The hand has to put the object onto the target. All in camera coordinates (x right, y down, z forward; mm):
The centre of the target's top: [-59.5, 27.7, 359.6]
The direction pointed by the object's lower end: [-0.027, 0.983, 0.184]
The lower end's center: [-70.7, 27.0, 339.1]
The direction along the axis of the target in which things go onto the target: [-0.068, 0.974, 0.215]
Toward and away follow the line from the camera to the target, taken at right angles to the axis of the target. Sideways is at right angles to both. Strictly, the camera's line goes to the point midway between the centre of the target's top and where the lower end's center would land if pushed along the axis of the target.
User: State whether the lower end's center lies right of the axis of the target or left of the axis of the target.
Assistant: left

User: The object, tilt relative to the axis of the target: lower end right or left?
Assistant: right

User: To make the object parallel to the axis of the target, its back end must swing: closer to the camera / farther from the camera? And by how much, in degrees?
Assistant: 2 degrees closer

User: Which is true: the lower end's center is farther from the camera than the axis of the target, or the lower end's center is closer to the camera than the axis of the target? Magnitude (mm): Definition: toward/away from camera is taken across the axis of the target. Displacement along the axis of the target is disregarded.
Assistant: 17.5 mm closer
